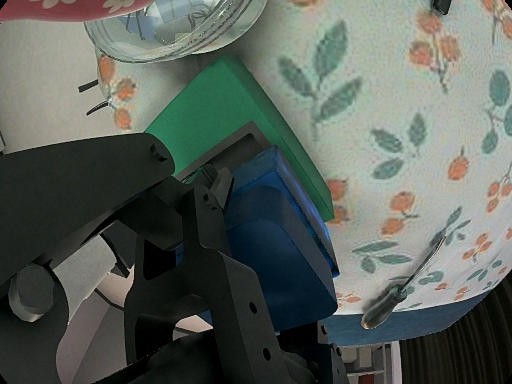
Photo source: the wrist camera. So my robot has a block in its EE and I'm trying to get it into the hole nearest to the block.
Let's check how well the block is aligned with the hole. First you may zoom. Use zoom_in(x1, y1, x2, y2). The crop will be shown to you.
zoom_in(130, 70, 390, 330)
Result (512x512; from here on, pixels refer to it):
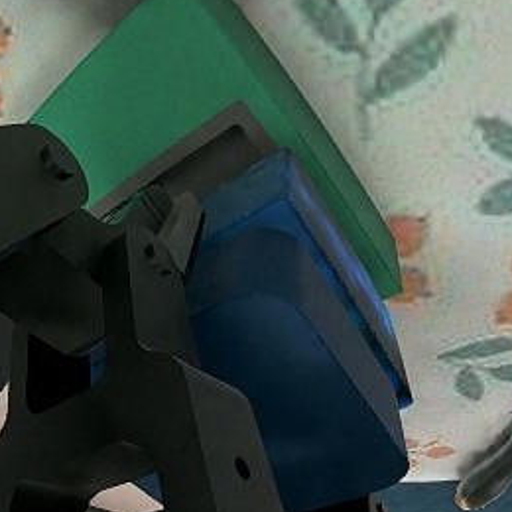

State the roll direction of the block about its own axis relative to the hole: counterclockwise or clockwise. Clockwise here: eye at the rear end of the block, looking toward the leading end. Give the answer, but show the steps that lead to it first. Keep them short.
Across its leading end, its midline runs from (175, 324) to (346, 237)
Matched to the hole, that would run from (177, 326) to (344, 234)
So it's rolled about 2° clockwise
Answer: clockwise

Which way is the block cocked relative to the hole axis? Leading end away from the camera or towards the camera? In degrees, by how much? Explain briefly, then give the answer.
Leading end at (254, 285)
30 mm back along its center line: (242, 350)
If it were straight, that would be at (233, 363)
The difference has a component of 13.6 px towards the camera
At about 2.43 px/mm, that's 13.6 / 2.43 = 5.6 mm
Its rear end leans asin(5.6 / 30) = 11° that way, so its leading end points away from the camera
Answer: 11° away

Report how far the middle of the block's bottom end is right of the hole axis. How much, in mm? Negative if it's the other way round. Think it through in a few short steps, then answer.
Leading end at (254, 285), hole at (220, 249)
Gap along the axis ≈ 13.6 mm
Pushed straight in, it lands at (261, 257)
Its miss has a component of 41.6 px right
Scale that way ≈ 3.05 px/mm
Offset = 41.6 / 3.05 = 13.6 mm
Answer: 13.6

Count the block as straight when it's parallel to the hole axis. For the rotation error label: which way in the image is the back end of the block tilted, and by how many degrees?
Right, 2°

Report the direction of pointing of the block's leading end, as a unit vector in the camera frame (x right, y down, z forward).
[0.10, -0.44, 0.89]

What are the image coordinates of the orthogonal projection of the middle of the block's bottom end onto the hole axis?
(209, 276)
